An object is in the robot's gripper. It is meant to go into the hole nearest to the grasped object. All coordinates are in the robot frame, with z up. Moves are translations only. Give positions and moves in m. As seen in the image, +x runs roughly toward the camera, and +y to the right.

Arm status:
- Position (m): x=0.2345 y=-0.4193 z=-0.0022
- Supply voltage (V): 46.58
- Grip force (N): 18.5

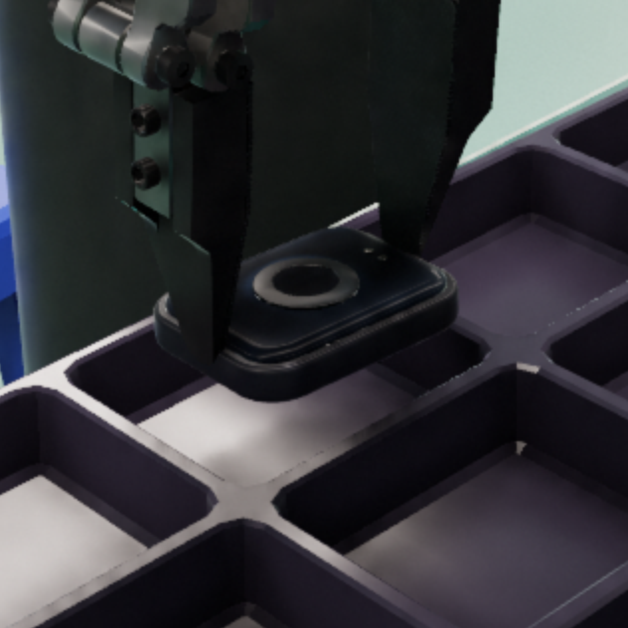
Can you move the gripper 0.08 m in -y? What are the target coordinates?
x=0.2345 y=-0.4993 z=-0.0022
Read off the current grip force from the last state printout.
18.5 N
